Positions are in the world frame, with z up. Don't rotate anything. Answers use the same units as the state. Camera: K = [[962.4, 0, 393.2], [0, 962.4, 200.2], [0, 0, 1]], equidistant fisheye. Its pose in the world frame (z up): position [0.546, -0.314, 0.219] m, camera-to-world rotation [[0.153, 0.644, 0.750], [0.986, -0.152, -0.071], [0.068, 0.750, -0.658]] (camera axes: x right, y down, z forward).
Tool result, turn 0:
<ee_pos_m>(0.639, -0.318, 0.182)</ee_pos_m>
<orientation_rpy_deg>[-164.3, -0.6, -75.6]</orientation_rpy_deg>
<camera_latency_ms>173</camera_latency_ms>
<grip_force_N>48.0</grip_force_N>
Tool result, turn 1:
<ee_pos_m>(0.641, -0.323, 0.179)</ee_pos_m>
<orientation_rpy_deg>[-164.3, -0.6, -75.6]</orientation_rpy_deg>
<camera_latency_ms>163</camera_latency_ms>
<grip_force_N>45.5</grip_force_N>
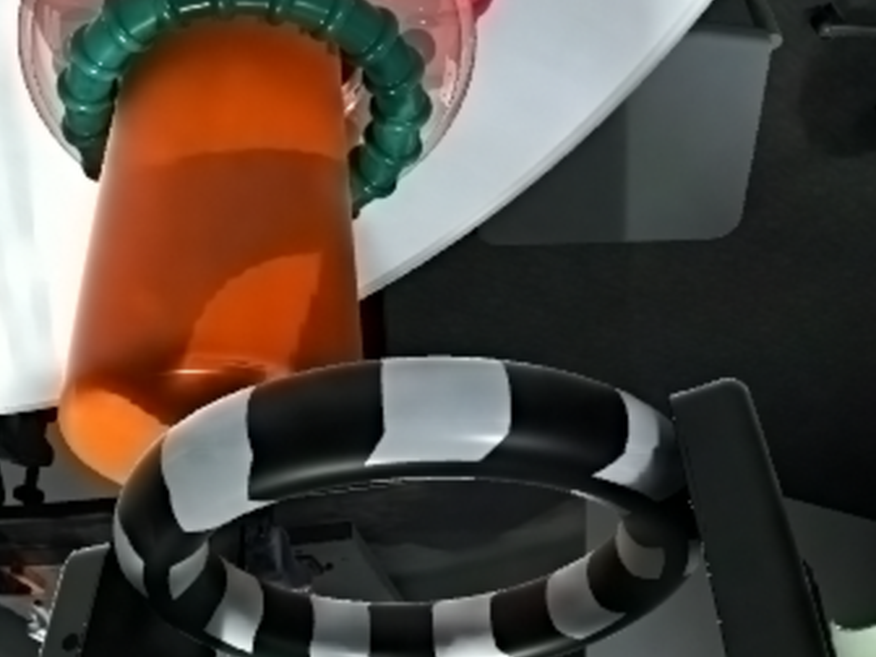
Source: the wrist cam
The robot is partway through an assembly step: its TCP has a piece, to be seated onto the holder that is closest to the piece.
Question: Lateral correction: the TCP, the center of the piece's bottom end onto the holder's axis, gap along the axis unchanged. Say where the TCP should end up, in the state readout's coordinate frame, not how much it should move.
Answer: (0.654, -0.349, 0.179)
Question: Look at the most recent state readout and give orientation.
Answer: [-164.3, -0.6, -75.6]
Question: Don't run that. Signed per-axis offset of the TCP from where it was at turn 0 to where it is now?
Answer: (0.002, -0.005, -0.003)
